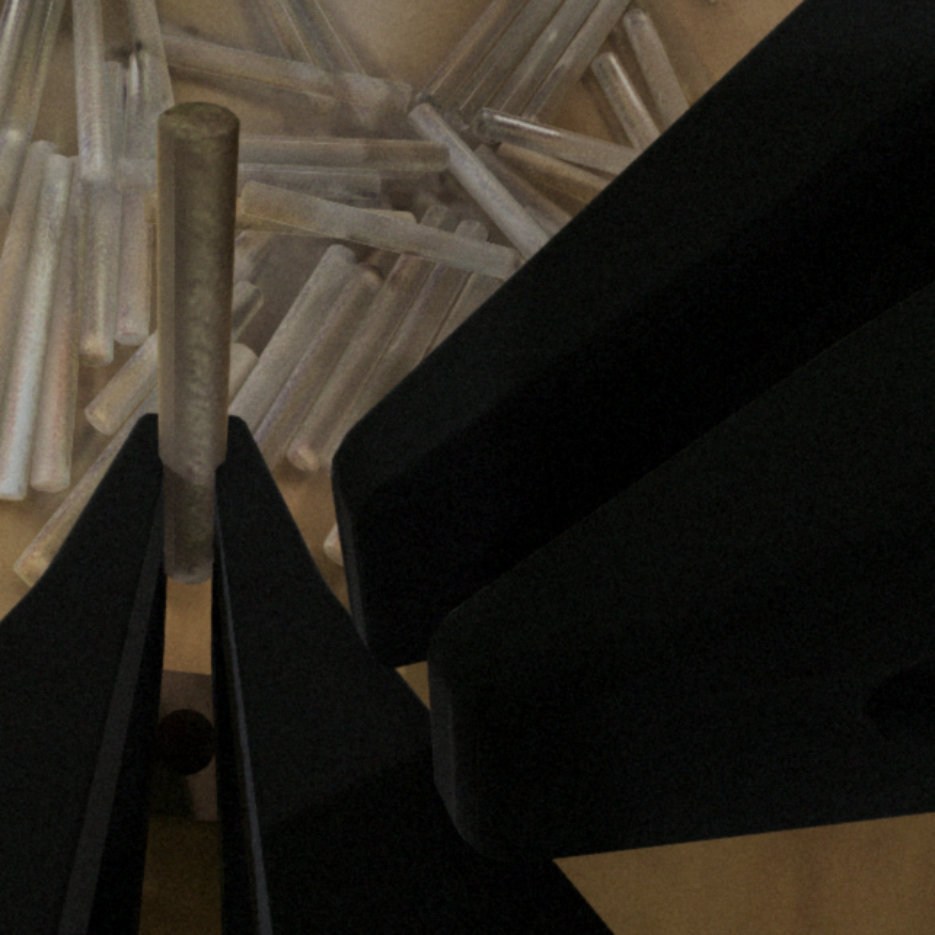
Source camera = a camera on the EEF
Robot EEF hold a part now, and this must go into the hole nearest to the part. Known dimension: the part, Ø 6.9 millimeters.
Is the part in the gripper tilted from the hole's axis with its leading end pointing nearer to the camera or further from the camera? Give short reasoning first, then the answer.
Leading end at (191, 559)
50 mm back along its center line: (197, 154)
If it were straight, that would be at (204, 174)
The difference has a component of 20.6 px further from the camera
At about 6.54 px/mm, that's 20.6 / 6.54 = 3.1 mm
Its tail end leans asin(3.1 / 50) = 4° that way, so its leading end points nearer to the camera
Answer: Nearer
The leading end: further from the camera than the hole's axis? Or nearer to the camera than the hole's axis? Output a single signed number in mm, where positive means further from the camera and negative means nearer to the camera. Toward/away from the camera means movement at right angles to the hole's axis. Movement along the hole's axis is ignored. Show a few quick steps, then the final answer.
Leading end at (191, 559), hole at (185, 741)
Gap along the axis ≈ 26.4 mm
Pushed straight in, it lands at (186, 691)
Its miss has a component of 50.2 px further from the camera
Scale that way ≈ 8.43 px/mm
Offset = 50.2 / 8.43 = 6.0 mm
Answer: 6.0
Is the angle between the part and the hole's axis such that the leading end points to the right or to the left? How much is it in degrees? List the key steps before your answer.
Leading end at (191, 559)
50 mm back along its center line: (197, 154)
If it were straight, that would be at (204, 174)
The difference has a component of 8.0 px to the left
At about 12.28 px/mm, that's 8.0 / 12.28 = 0.7 mm
Its tail end leans asin(0.7 / 50) = 1° that way, so its leading end points to the right
Answer: 1° right
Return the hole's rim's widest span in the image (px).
67
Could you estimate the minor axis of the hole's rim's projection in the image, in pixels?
63
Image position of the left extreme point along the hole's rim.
(152, 740)
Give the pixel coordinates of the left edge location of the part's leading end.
(159, 559)
